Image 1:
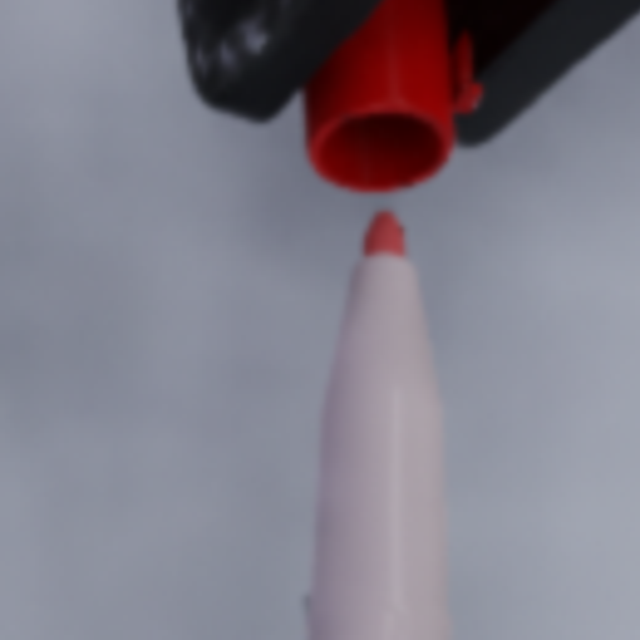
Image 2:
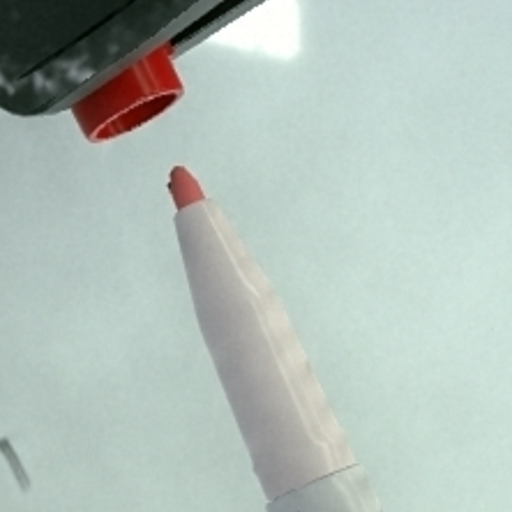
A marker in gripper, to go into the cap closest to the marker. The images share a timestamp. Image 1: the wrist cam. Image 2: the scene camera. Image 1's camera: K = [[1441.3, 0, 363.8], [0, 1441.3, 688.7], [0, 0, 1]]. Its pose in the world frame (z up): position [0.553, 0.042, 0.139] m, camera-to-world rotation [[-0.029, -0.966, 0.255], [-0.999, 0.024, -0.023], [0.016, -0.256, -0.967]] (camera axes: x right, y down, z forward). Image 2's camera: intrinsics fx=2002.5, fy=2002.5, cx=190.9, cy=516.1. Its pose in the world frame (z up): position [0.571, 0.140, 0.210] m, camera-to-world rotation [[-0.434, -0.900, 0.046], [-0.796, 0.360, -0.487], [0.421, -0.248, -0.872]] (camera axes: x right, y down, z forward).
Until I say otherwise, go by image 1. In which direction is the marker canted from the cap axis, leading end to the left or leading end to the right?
right
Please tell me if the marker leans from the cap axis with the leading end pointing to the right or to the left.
right
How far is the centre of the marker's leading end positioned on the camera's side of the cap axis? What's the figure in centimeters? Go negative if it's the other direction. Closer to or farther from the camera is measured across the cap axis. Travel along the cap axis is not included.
0.22
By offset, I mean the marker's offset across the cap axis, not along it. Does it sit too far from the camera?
No.
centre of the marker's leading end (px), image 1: [385, 214]
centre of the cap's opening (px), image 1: [380, 151]
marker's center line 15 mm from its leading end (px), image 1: [382, 416]
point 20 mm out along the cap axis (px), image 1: [400, 410]
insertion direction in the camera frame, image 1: [-0.06, -0.97, 0.24]
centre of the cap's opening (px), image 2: [136, 116]
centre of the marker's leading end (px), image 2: [175, 167]
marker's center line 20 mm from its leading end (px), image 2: [258, 360]
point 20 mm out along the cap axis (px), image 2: [231, 302]
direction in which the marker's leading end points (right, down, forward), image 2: [-0.39, -0.92, 0.06]
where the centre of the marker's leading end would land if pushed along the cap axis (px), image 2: [144, 107]
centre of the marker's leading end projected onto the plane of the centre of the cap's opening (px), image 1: [379, 131]
